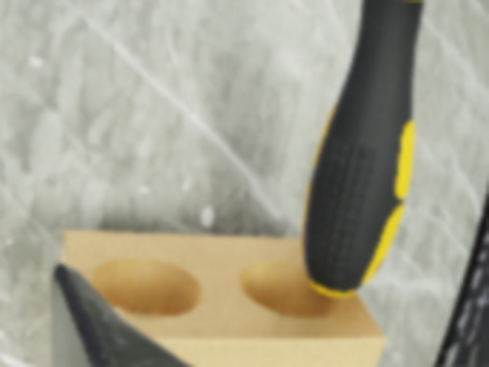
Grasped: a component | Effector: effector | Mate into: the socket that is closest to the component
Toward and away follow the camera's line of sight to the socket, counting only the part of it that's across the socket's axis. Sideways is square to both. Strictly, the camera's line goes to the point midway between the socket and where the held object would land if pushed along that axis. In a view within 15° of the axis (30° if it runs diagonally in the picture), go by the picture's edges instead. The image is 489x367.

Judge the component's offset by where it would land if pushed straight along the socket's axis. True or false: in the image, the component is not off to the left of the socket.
True

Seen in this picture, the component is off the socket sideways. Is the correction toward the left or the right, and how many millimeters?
Toward the left, 13.7 mm
